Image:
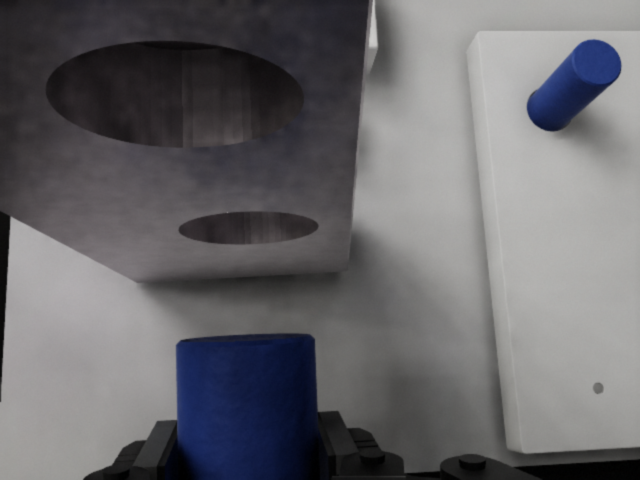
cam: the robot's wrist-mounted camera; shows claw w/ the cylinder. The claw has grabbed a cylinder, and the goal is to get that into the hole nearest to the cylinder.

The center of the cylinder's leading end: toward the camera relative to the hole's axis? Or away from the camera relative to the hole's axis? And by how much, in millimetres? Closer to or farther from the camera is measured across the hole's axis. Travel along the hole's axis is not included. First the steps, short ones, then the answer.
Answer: Leading end at x=245, y=337, hole at x=249, y=229
Gap along the axis ≈ 25.7 mm
Pushed straight in, it lands at x=242, y=232
Its miss has a component of 2.6 px away from the camera
Scale that way ≈ 0.95 px/mm
Offset = 2.6 / 0.95 = 2.7 mm
Final answer: Away, 2.7 mm
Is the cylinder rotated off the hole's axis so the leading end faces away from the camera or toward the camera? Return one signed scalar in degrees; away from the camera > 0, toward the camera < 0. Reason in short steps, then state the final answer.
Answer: If it were straight, the cylinder would be seen about 85° from end-on
It's seen about 93° from end-on
Its rear end leans 93 - 85 = 8° away from the camera, so its leading end points toward the camera
Final answer: -8
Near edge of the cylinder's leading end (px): x=245, y=341
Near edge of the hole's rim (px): x=249, y=211
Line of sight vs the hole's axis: 76°
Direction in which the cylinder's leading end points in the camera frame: [-0.04, -1.00, 0.09]
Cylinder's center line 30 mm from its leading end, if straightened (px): x=249, y=469
